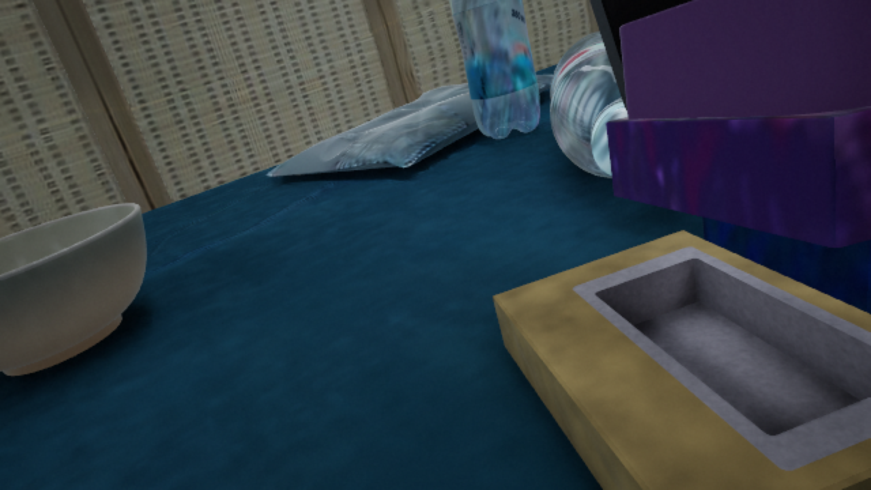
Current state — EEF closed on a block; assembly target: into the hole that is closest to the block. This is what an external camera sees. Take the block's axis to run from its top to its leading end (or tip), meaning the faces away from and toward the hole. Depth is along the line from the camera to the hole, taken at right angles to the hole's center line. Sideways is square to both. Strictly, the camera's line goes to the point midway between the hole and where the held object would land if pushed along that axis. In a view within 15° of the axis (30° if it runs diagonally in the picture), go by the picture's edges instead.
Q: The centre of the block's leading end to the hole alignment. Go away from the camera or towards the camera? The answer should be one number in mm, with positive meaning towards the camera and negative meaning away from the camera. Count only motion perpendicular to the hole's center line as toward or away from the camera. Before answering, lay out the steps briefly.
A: Leading end at (761,197), hole at (723,324)
Gap along the axis ≈ 30.9 mm
Pushed straight in, it lands at (766,327)
Its miss has a component of 1.1 px towards the camera
Scale that way ≈ 2.47 px/mm
Offset = 1.1 / 2.47 = 0.4 mm
=> -0.4

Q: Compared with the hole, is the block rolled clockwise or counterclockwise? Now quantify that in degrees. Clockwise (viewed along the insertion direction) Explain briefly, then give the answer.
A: Across its leading end, its midline runs from (692,214) to (828,181)
Matched to the hole, that would run from (692,214) to (828,181)
So it's rolled about 0°
=> 0 degrees

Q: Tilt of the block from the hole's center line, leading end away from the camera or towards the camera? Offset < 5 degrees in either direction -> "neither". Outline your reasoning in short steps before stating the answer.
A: Leading end at (761,197)
30 mm back along its center line: (755,42)
If it were straight, that would be at (756,43)
The difference has a component of 3.4 px away from the camera
At about 0.81 px/mm, that's 3.4 / 0.81 = 4.2 mm
Its top leans asin(4.2 / 30) = 8° that way, so its leading end points towards the camera
=> Towards

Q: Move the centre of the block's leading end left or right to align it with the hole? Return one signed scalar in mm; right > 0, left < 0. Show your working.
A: Leading end at (761,197), hole at (723,324)
Gap along the axis ≈ 30.9 mm
Pushed straight in, it lands at (766,327)
Its miss has a component of 42.8 px right
Scale that way ≈ 5.09 px/mm
Offset = 42.8 / 5.09 = 8.4 mm
=> -8.4

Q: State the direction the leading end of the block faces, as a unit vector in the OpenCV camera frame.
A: [0.19, 0.95, 0.25]

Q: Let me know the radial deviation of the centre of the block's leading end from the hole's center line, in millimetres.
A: 8.4 mm
